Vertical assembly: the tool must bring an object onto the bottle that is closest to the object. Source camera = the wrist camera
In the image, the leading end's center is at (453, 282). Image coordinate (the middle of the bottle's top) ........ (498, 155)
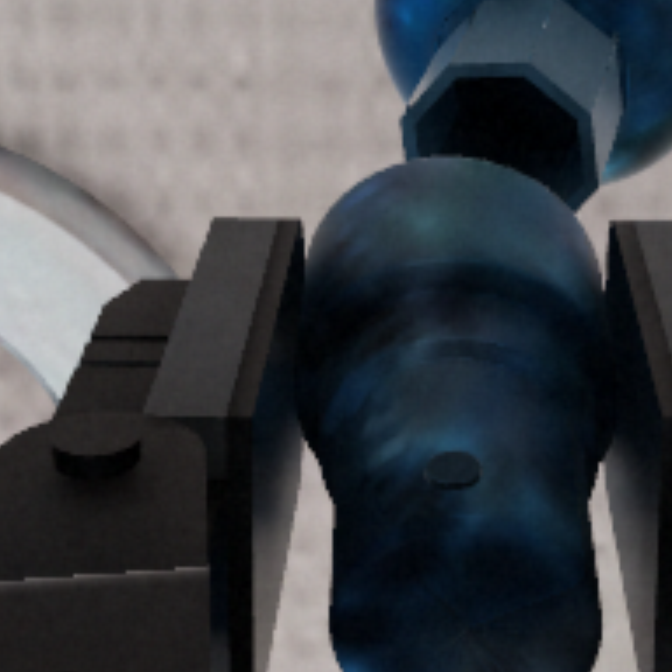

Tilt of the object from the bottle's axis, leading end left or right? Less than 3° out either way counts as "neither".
Left
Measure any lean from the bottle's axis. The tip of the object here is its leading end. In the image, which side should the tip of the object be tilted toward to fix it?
Right
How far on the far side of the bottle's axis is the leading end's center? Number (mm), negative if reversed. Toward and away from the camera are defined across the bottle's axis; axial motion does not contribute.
+2.3
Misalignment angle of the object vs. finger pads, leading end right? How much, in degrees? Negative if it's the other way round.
0
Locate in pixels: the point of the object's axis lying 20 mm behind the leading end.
(451, 426)
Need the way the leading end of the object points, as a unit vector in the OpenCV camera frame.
[-0.03, -0.35, 0.94]
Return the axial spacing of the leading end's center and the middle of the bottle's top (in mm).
19.1
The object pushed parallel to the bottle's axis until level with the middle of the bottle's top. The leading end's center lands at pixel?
(494, 178)
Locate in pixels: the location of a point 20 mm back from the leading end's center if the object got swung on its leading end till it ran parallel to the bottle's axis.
(400, 418)
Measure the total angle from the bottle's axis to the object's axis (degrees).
11
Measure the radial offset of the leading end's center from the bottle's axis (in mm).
2.4
